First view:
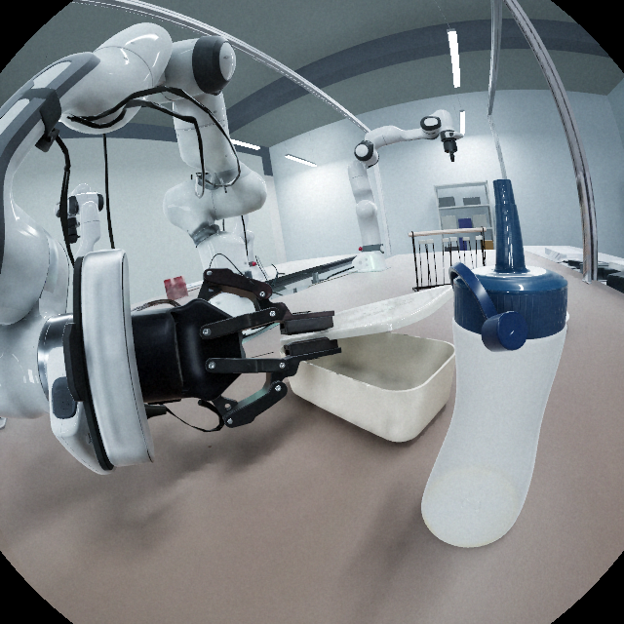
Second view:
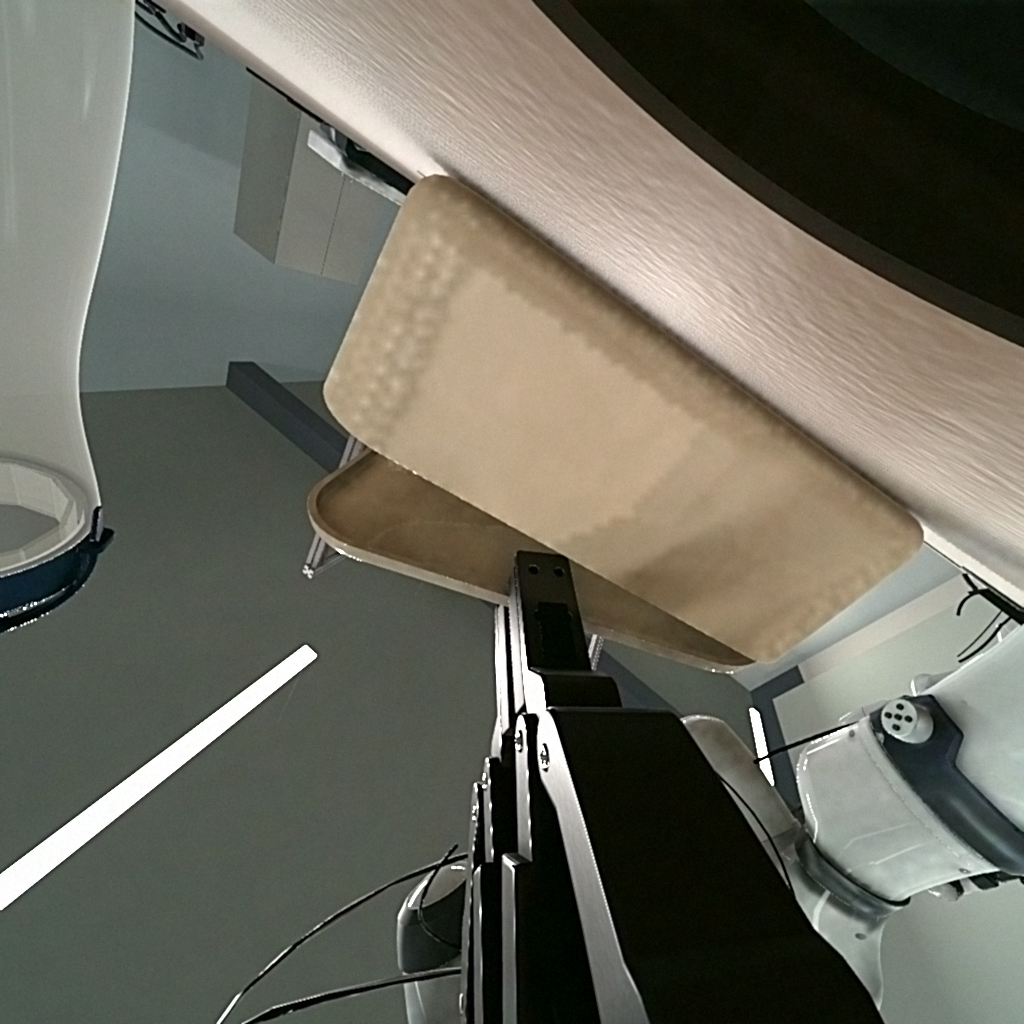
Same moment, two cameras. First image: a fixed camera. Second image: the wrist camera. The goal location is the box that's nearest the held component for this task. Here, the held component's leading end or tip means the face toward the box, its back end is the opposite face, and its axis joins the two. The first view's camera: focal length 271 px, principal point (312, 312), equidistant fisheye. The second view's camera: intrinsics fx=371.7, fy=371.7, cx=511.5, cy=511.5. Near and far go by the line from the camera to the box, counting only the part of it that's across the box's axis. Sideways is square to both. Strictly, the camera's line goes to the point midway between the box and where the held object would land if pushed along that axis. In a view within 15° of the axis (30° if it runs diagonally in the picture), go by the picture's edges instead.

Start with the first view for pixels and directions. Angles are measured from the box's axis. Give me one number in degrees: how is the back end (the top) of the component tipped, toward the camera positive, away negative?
-8°
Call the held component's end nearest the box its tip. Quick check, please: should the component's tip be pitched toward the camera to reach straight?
No
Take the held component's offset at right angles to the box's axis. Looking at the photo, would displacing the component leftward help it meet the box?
Yes
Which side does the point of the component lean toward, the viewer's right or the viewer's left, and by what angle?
The viewer's right, 12°
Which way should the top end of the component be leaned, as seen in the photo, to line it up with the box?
Right
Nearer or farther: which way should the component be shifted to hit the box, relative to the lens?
Nearer
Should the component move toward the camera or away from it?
toward
